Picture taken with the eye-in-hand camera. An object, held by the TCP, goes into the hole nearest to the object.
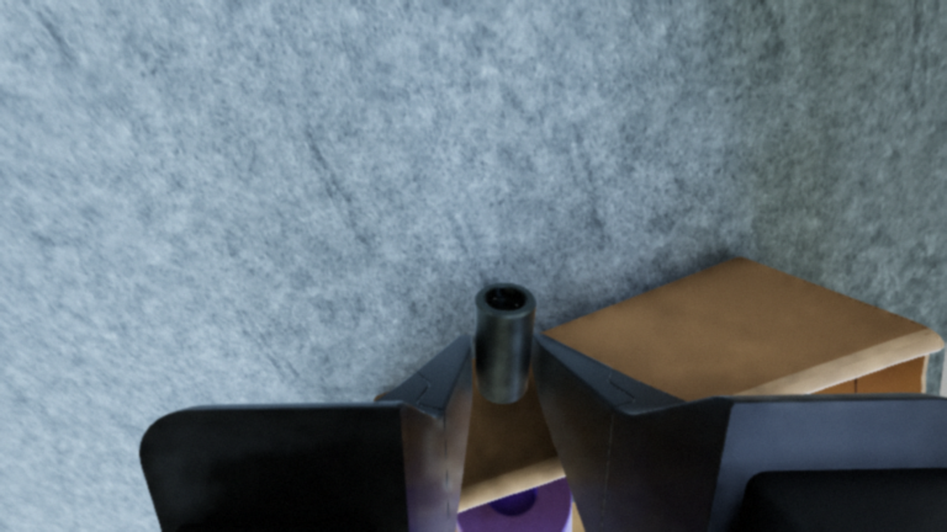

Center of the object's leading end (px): (501, 382)
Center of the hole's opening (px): (510, 486)
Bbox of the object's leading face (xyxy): [475, 363, 527, 405]
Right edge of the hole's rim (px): (536, 484)
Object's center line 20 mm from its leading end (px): (503, 339)
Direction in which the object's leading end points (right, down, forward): [0.01, 0.88, 0.48]
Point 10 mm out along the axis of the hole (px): (508, 469)
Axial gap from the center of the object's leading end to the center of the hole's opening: 52.9 mm
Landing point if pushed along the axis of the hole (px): (511, 487)
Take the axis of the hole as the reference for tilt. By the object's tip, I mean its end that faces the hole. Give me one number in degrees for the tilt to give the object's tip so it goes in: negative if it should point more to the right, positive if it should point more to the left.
-5.8°
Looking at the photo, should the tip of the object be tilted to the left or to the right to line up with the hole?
To the right.
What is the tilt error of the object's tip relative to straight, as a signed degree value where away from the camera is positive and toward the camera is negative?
+8.7°
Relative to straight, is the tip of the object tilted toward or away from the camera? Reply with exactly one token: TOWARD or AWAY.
AWAY
